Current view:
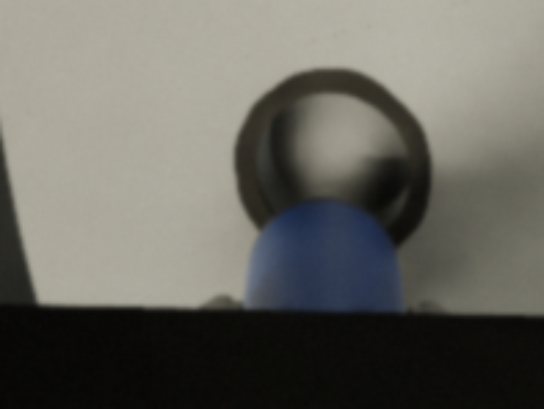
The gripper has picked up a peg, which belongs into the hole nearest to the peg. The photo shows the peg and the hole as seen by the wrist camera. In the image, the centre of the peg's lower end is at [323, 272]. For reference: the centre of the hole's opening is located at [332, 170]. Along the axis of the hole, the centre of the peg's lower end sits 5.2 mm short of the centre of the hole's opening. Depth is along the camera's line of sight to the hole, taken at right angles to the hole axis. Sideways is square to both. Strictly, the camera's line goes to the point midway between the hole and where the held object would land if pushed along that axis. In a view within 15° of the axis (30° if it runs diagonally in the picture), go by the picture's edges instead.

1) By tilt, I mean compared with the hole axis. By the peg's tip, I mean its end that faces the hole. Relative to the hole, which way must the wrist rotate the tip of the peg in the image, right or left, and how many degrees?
Right, 6 degrees
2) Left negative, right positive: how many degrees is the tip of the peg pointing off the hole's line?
-6°
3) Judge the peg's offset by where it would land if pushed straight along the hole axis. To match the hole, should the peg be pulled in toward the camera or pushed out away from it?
Pulled in
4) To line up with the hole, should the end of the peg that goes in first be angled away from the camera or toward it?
toward
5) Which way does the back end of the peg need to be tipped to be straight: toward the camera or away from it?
The back end needs to be tipped away from the camera.
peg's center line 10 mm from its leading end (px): [323, 305]
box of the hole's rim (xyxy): [255, 93, 410, 247]
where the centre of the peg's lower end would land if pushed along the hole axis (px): [331, 251]
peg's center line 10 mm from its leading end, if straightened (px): [307, 317]
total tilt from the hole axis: 11 degrees
